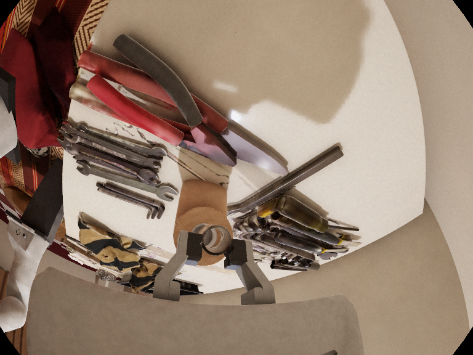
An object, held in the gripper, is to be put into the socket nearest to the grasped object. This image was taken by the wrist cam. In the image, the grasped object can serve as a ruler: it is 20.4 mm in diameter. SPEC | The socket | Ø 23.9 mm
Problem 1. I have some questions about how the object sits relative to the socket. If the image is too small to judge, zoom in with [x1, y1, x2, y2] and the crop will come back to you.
[170, 180, 270, 280]
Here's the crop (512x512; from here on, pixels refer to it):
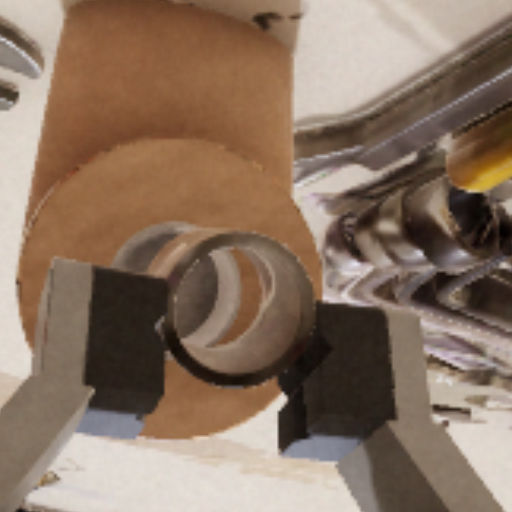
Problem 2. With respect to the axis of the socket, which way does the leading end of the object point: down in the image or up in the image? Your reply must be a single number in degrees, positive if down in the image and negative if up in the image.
-0.7
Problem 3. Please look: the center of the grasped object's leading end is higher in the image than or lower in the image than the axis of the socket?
Higher
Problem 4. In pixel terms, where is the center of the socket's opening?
(174, 291)
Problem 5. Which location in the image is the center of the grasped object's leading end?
(208, 293)
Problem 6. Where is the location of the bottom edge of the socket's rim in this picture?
(174, 354)
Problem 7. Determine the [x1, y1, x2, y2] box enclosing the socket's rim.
[111, 227, 235, 354]
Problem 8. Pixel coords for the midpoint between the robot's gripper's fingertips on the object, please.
(226, 298)
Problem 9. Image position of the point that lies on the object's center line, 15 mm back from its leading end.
(224, 302)
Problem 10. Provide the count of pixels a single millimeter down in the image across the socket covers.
5.3
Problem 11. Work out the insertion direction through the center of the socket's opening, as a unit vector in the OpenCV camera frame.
[-0.33, 0.23, 0.92]
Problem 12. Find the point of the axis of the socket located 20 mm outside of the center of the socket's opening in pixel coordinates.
(194, 299)
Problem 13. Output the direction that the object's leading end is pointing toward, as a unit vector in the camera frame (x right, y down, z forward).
[-0.27, 0.22, 0.94]
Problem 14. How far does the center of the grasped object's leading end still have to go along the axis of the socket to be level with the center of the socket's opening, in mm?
Hard to tell when looking along the axis: about 25 to 44 mm. A look from the side would help.
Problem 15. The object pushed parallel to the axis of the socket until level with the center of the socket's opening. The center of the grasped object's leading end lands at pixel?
(171, 280)
